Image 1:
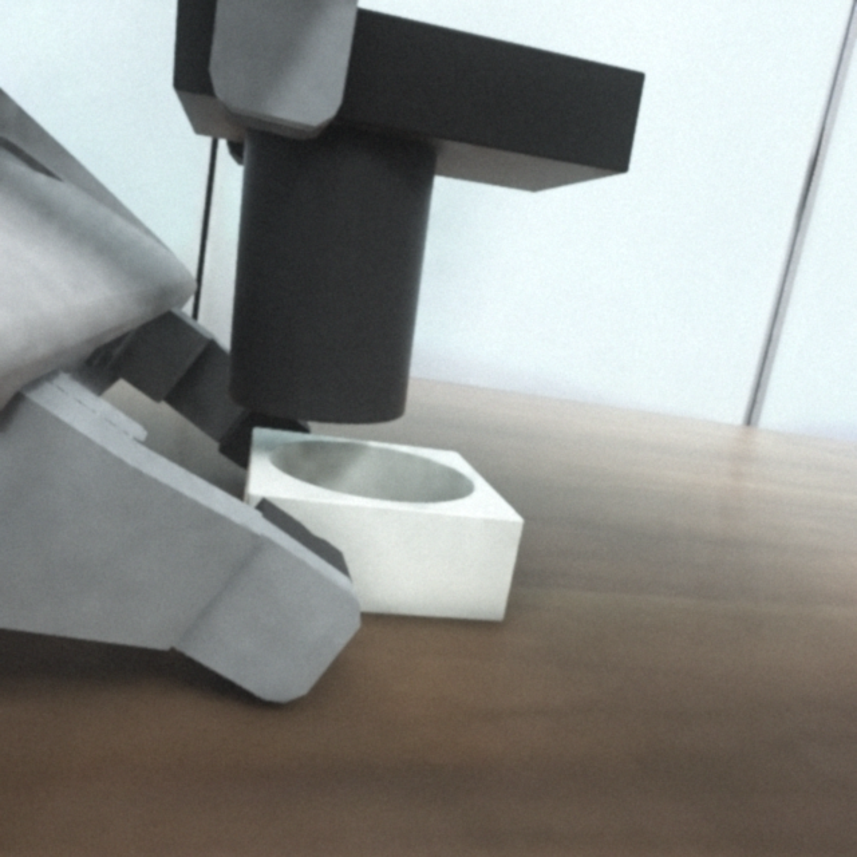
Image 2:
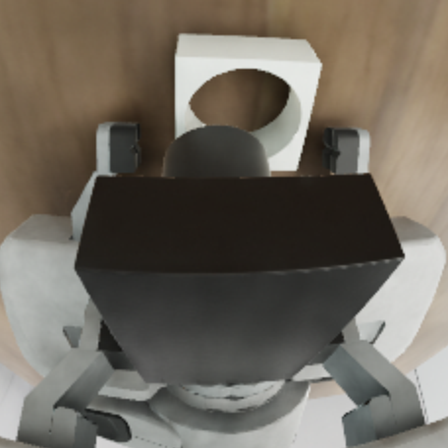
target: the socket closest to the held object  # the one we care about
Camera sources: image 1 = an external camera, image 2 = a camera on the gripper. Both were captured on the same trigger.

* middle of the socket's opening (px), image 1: (373,468)
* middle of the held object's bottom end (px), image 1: (317,404)
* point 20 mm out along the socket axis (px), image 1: (389,369)
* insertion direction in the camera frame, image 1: [-0.17, 0.97, 0.19]
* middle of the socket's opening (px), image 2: (243,121)
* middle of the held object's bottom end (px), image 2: (215,164)
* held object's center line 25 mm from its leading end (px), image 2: (218,223)
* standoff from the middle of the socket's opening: 9.6 mm
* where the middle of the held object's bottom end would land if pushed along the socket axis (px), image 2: (214,146)
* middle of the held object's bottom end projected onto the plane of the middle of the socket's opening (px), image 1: (310,449)

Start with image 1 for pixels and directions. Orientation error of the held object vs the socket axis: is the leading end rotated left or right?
right

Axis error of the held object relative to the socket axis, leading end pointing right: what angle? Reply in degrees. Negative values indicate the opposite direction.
3

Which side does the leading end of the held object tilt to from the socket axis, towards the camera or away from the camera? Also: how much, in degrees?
1 degree away

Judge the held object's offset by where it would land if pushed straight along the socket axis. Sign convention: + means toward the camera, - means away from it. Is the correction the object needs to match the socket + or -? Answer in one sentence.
The correction is +.

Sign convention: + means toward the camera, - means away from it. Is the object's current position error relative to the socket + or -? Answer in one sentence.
The error is -.

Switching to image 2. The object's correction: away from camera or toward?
Toward the camera.
